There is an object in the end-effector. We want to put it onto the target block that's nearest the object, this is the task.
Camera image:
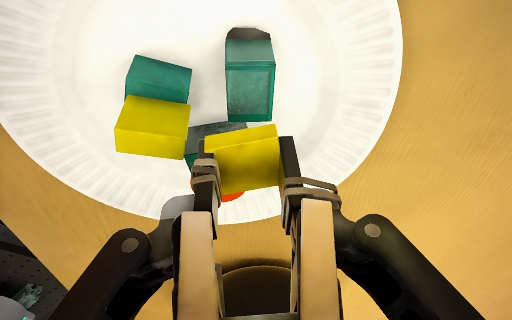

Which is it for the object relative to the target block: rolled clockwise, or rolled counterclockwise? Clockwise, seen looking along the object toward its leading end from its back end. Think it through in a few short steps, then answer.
Across its leading end, its midline runs from (214, 159) to (280, 147)
Matched to the target block, that would run from (213, 155) to (280, 152)
So it's rolled about 12° counterclockwise
So: Counterclockwise
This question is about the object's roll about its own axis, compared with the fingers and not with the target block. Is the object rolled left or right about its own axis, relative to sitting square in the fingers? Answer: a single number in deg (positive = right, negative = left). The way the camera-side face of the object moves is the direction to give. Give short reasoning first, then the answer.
Across its leading end, its midline runs from (214, 159) to (280, 147)
Square in the fingers, that would run from (213, 155) to (280, 152)
So it's rolled about 10° left
So: -10
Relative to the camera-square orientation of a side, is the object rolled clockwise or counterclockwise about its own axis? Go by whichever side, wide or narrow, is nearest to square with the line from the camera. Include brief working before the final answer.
Across its leading end, its midline runs from (214, 159) to (280, 147)
Square to the camera, that would run from (213, 156) to (280, 151)
So it's rolled about 8° counterclockwise
So: Counterclockwise
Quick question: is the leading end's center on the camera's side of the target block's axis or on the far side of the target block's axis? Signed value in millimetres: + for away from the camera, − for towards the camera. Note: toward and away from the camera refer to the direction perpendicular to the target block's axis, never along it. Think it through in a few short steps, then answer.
Leading end at (246, 153), target block at (250, 96)
Gap along the axis ≈ 31.5 mm
Pushed straight on, it lands at (244, 112)
Its miss has a component of 15.6 px away from the camera
Scale that way ≈ 1.57 px/mm
Offset = 15.6 / 1.57 = 9.9 mm
So: 9.9
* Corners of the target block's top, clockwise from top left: (224, 64), (276, 64), (272, 122), (227, 123)
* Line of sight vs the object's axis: 46°
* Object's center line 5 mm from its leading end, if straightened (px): (247, 161)
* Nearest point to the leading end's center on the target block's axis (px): (254, 137)
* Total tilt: 1°
